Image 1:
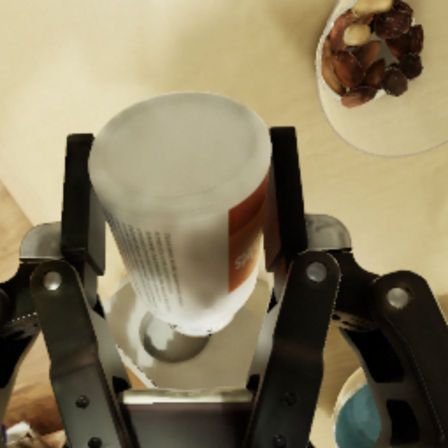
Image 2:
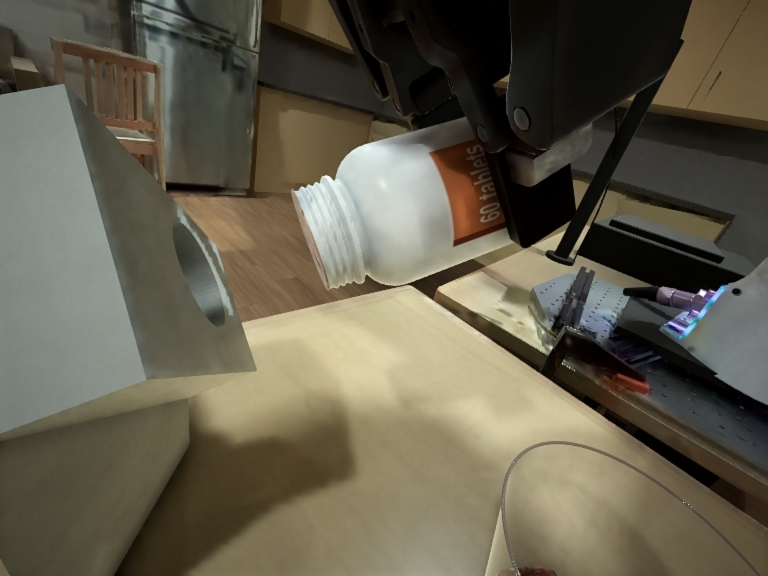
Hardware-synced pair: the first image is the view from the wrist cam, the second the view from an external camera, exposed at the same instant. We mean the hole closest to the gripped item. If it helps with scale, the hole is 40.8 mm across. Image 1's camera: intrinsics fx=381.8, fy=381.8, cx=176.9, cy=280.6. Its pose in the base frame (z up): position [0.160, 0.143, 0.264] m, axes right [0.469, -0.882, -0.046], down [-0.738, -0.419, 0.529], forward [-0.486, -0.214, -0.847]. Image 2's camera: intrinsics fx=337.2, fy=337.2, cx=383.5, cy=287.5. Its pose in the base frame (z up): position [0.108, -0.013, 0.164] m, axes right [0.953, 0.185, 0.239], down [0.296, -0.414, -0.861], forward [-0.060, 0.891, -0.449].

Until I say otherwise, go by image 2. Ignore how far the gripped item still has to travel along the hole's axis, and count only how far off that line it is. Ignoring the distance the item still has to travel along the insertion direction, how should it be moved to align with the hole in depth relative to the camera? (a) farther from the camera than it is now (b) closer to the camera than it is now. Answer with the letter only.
a

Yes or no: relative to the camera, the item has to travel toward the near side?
No

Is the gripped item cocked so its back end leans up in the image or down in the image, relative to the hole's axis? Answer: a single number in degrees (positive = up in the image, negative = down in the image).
1

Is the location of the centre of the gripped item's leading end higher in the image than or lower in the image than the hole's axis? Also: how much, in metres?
0.0000 m
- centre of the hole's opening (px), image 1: x=174, y=328
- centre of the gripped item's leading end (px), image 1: x=197, y=301
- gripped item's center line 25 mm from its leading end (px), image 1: x=193, y=270
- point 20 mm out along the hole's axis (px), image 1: x=170, y=310
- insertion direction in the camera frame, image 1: [0.11, 0.56, 0.82]
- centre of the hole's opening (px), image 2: x=201, y=275
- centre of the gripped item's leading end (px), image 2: x=309, y=241
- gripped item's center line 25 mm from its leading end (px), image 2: x=376, y=220
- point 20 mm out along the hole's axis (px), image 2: x=256, y=258
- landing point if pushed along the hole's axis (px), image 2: x=188, y=279
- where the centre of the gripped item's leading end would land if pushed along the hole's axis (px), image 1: x=203, y=339

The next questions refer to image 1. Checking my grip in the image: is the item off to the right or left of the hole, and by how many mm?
Right, 14.1 mm

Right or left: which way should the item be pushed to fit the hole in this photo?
It should be pushed to the left.
